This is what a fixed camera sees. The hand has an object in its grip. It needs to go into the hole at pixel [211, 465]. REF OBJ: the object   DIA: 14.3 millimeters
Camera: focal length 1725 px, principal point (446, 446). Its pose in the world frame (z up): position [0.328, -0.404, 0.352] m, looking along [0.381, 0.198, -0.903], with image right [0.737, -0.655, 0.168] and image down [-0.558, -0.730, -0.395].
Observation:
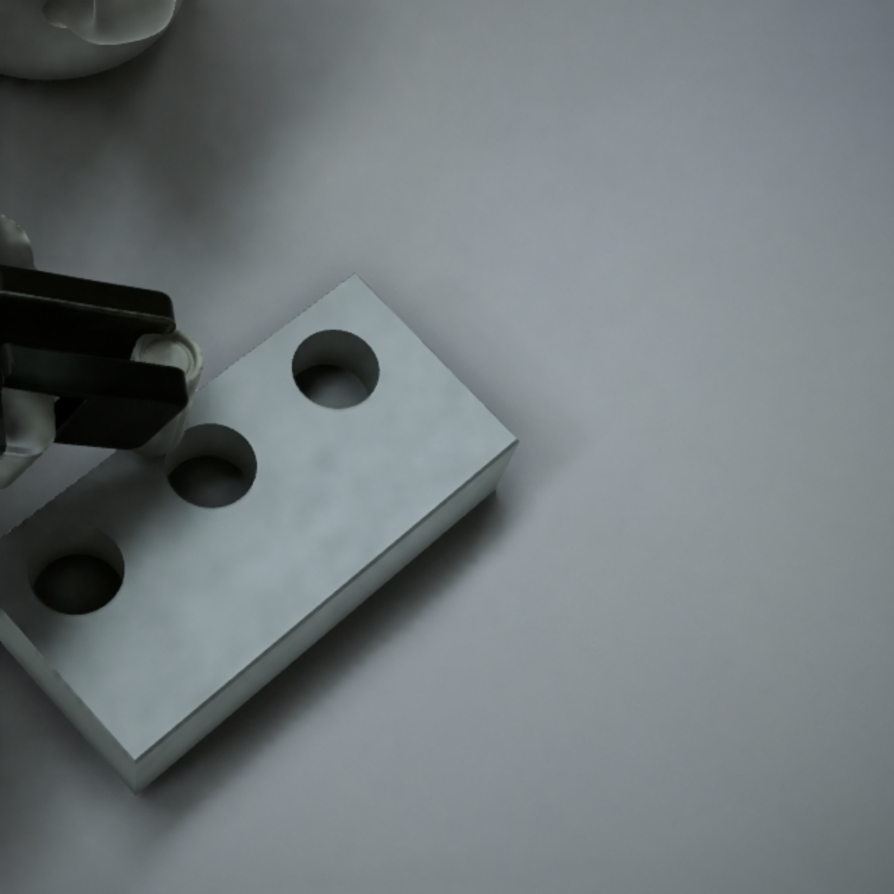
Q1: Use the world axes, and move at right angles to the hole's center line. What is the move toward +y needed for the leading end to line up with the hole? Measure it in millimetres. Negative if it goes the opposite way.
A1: -14.1
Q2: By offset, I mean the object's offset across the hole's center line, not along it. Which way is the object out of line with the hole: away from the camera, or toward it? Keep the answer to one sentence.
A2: It is out of line away from the camera.
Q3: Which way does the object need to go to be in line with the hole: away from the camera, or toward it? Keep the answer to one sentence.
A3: It needs to go toward the camera.
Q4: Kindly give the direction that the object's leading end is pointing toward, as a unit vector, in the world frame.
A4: [-0.14, 0.02, -0.99]
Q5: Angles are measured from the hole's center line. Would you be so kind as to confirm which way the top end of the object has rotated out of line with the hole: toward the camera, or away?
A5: Away
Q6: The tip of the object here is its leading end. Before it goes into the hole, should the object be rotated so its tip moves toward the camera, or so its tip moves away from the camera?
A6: It should be rotated so its tip moves away from the camera.
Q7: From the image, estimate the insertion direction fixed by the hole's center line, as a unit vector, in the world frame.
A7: [0.00, 0.00, -1.00]
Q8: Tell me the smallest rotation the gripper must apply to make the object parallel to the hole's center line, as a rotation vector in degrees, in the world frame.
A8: [-1, -8, 0]
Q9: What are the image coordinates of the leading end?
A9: (148, 425)
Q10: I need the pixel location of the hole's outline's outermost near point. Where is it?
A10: (208, 508)
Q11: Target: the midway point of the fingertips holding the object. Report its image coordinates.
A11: (155, 373)
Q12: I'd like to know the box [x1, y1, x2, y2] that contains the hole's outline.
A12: [164, 423, 256, 507]
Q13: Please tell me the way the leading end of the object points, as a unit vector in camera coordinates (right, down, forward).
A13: [-0.28, 0.45, 0.85]
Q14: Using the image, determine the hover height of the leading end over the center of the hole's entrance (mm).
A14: 1.2 mm
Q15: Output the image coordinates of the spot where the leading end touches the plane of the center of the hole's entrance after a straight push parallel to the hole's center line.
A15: (148, 427)
